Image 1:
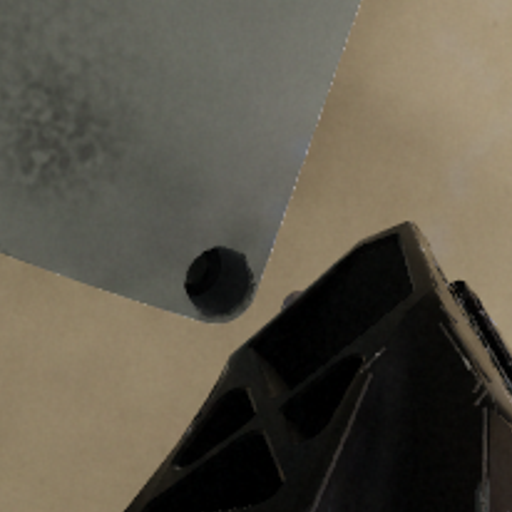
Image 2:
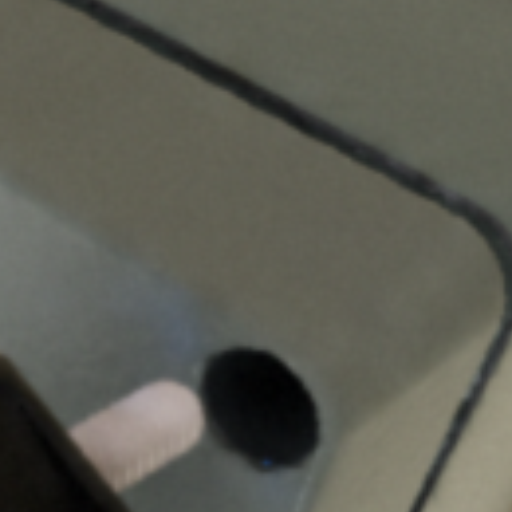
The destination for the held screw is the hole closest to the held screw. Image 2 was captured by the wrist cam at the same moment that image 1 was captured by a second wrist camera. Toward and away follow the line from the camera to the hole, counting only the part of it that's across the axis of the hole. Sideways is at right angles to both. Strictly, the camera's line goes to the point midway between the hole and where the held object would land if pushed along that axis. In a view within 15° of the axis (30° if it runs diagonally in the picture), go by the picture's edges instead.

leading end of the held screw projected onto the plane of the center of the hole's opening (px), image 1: (259, 289)
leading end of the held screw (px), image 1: (294, 307)
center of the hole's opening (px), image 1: (219, 282)
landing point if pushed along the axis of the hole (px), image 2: (271, 341)
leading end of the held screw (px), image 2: (180, 410)
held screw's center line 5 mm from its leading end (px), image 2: (121, 444)
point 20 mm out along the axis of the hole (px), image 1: (299, 324)
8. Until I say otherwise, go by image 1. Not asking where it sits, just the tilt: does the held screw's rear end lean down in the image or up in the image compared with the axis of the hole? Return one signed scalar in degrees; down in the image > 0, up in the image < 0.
-5
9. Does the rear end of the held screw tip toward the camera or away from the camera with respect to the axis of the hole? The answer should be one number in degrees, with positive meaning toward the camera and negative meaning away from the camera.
-1
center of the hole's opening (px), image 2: (255, 410)
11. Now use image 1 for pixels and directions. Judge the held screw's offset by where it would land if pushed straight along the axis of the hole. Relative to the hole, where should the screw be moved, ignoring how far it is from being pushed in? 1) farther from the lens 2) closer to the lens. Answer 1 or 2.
2
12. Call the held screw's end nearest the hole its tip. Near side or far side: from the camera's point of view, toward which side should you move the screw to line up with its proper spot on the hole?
Near side
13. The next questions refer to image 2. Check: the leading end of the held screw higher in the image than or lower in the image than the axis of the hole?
higher
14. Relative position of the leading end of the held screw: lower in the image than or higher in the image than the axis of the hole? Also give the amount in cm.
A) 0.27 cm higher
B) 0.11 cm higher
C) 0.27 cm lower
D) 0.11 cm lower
A
